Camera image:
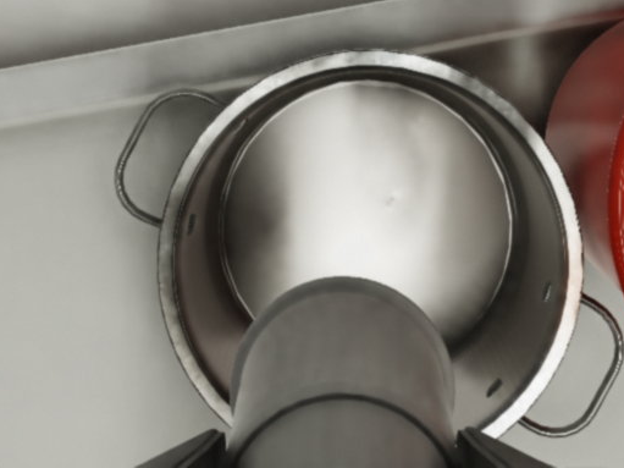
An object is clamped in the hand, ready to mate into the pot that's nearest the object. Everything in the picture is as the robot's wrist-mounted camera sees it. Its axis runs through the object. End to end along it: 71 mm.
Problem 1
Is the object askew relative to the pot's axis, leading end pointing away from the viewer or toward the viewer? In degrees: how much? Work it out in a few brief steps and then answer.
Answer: If it were straight, the object would be seen about 21° from end-on
It's seen about 21° from end-on
Its tail end leans 21 - 21 = 0°
=> 0 degrees

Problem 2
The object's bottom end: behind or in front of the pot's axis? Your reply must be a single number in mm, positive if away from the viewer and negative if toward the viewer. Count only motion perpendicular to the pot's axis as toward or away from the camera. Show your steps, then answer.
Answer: Leading end at (342, 387), pot at (370, 263)
Gap along the axis ≈ 19.7 mm
Pushed straight in, it lands at (342, 352)
Its miss has a component of 88.2 px away from the viewer
Scale that way ≈ 4.4 px/mm
Offset = 88.2 / 4.4 = 20.0 mm
=> 20.0

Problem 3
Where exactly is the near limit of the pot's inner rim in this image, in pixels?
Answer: (363, 65)

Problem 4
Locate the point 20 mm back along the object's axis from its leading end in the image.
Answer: (342, 429)
